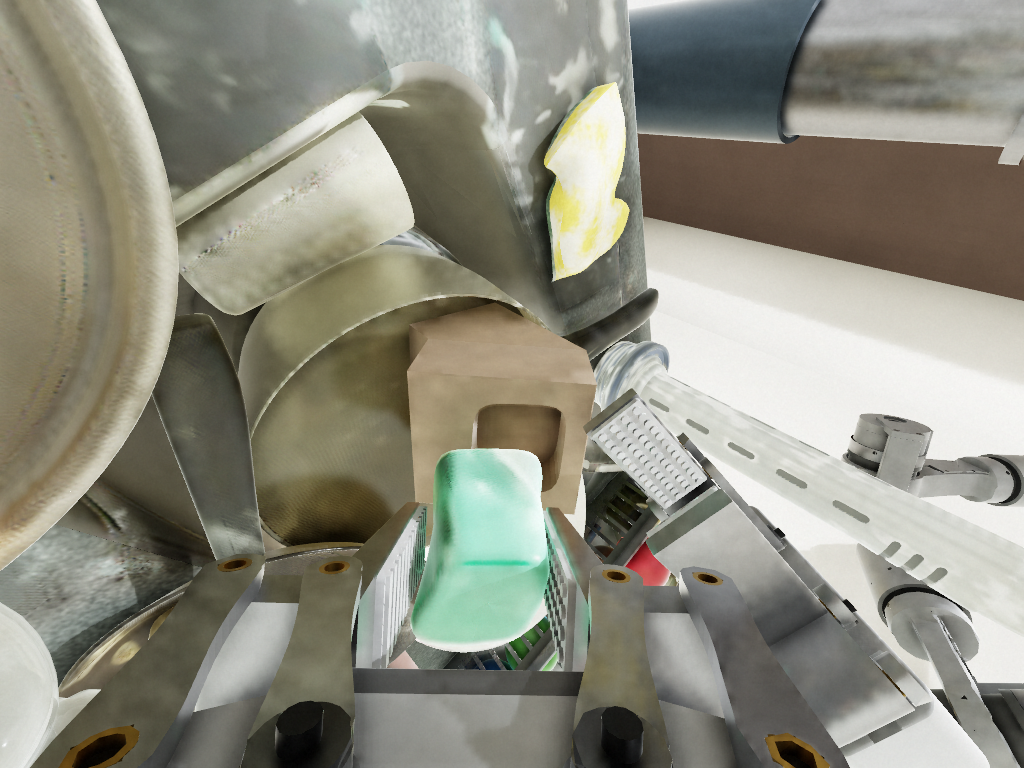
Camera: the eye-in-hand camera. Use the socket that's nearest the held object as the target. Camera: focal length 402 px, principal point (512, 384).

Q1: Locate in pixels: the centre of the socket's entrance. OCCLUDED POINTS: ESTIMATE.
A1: (516, 450)
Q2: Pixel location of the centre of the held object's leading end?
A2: (486, 495)
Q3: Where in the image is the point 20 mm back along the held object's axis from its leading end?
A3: (483, 539)
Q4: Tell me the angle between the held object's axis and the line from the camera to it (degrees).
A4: 46.1 deg
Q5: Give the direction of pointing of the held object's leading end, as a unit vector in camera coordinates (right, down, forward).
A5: [-0.01, -0.51, 0.86]
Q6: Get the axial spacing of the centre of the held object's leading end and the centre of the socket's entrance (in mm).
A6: 29.4 mm
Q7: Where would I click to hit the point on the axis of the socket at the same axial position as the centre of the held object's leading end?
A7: (513, 495)
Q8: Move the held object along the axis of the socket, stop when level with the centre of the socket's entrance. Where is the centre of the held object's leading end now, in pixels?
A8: (493, 450)
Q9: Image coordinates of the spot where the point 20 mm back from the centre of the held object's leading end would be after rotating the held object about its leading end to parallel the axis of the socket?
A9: (480, 537)
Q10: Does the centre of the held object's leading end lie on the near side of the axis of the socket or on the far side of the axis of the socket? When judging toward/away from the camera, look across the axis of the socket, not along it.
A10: Far side
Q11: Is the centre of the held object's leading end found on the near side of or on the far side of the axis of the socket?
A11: Far side
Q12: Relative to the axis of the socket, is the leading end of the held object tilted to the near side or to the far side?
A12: Near side
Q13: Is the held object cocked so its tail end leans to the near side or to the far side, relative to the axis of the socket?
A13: Far side
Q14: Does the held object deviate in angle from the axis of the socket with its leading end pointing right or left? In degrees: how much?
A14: Left, 3.4 deg
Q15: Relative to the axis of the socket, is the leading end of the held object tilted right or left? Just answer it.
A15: Left
